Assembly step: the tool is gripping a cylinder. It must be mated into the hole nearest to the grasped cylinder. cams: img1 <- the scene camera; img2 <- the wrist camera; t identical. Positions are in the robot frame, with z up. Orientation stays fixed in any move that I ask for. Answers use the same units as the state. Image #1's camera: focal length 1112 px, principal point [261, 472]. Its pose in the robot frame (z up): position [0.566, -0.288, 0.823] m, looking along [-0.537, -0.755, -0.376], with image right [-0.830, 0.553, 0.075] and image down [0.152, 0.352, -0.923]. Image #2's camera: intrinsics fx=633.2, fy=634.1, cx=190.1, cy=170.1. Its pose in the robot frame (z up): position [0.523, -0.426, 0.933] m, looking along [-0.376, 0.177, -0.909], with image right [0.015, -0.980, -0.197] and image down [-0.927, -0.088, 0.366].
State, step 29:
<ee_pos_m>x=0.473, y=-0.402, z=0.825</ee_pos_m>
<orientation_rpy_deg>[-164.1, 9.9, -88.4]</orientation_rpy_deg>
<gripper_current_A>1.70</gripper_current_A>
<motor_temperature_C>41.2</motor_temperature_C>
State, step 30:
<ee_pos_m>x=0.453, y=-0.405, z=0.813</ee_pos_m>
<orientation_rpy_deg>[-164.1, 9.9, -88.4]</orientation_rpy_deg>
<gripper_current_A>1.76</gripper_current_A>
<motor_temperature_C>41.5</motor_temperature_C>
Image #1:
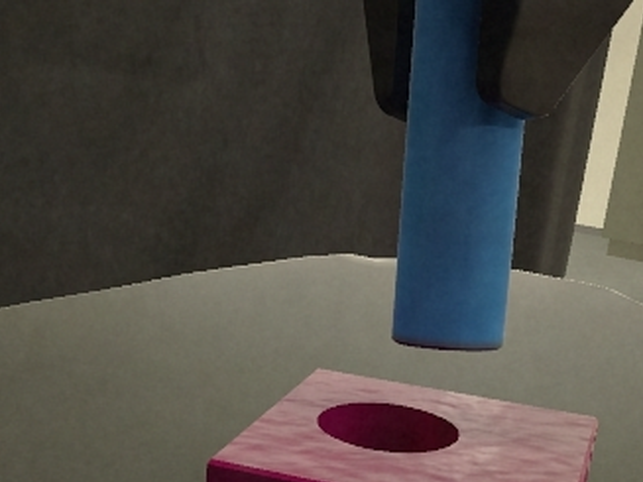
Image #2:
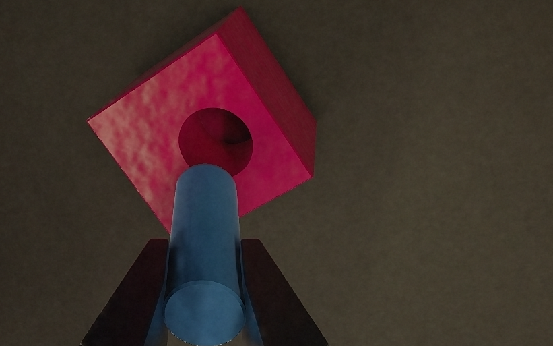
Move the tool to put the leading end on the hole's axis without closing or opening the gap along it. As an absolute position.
x=0.462, y=-0.405, z=0.813
